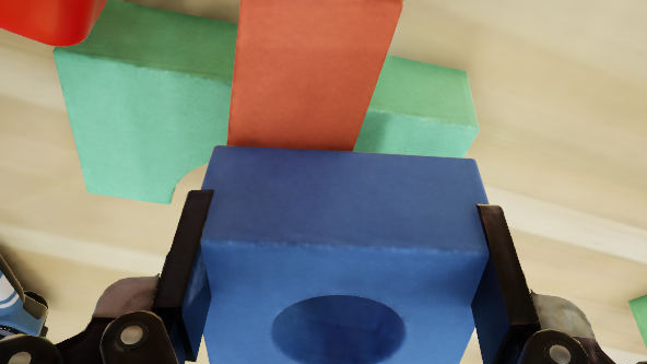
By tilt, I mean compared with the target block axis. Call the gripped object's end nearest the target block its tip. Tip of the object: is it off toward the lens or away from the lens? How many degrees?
Away from the lens, 7°

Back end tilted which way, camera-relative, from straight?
Toward the camera.

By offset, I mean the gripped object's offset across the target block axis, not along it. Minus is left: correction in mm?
-21.3 mm

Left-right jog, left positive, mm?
21.3 mm

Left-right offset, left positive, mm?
-21.3 mm

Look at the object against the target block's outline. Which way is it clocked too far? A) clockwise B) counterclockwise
B
